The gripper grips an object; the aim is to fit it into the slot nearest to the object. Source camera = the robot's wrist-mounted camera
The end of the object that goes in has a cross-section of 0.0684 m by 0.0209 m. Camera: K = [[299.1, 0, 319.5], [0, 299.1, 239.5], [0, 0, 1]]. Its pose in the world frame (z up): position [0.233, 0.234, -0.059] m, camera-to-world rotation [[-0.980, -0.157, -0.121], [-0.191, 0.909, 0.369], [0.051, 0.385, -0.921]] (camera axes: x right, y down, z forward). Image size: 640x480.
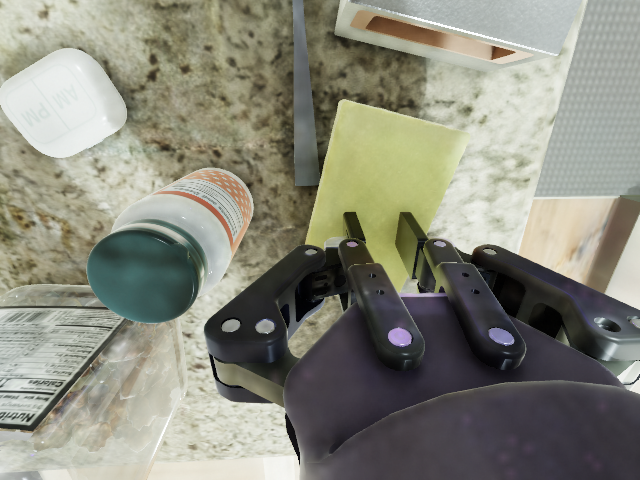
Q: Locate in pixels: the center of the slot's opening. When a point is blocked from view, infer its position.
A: [438, 39]

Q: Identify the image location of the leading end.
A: [405, 115]

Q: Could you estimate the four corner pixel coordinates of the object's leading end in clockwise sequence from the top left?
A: [340, 97], [456, 127], [473, 133], [343, 99]

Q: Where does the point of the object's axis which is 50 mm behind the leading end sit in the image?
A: [374, 203]

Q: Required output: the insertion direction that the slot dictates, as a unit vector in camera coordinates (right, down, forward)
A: [0.19, -0.91, -0.37]

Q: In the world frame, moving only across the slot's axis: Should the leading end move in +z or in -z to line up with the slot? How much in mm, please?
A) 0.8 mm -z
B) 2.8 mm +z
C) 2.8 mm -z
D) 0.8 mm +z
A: C

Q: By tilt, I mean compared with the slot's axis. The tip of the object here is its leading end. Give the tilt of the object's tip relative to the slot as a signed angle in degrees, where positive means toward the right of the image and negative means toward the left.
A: +4°

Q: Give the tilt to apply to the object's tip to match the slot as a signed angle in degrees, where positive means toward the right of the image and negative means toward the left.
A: -4°

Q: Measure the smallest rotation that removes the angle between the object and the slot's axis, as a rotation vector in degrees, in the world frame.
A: [6, 0, 2]

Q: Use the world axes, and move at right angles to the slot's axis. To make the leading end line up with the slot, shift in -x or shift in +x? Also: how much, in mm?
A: -x, 6.9 mm

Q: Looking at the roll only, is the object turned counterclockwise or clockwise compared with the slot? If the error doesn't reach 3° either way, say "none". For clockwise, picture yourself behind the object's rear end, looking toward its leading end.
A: none

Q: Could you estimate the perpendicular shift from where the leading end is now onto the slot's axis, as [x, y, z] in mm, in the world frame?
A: [-6.9, 0.0, -2.8]

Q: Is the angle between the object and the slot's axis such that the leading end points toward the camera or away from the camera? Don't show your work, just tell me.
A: Toward

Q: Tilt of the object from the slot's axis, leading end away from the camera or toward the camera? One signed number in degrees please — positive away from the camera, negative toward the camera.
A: -5

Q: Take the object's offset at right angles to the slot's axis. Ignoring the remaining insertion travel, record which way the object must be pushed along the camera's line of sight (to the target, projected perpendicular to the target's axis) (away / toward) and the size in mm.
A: Away, 4.8 mm

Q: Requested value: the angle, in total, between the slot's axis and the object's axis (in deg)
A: 6°
